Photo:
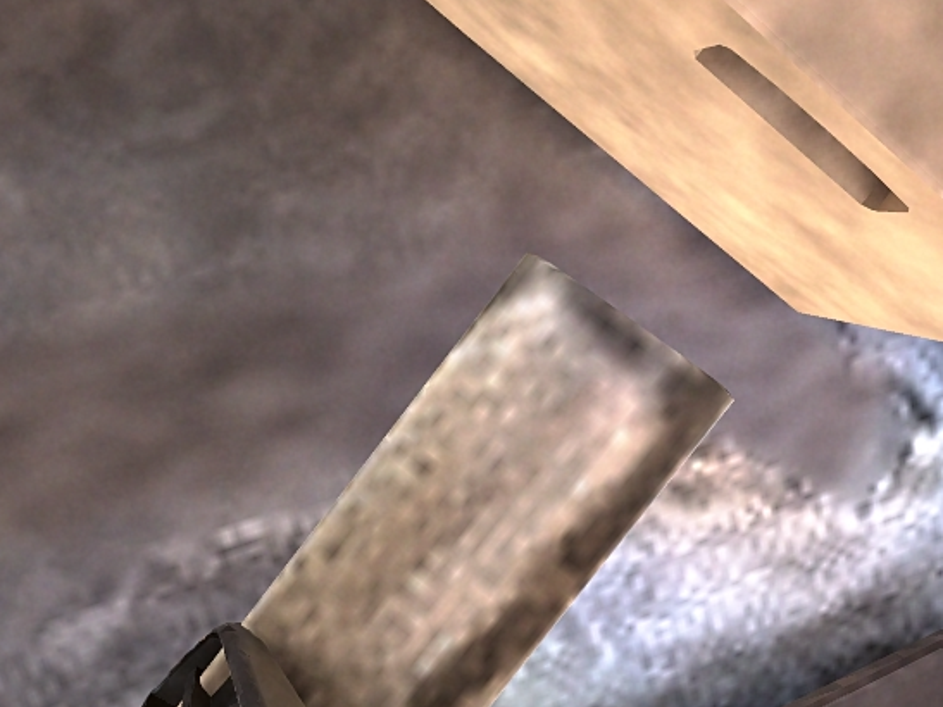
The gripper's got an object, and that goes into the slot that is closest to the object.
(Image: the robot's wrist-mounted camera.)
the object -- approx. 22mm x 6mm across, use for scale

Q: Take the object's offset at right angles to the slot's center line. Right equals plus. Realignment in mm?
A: 1.8 mm
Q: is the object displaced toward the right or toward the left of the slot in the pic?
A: toward the left
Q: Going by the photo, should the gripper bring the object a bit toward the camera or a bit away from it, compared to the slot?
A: A bit toward the camera, 1.9 mm.
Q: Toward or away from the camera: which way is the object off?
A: Away from the camera
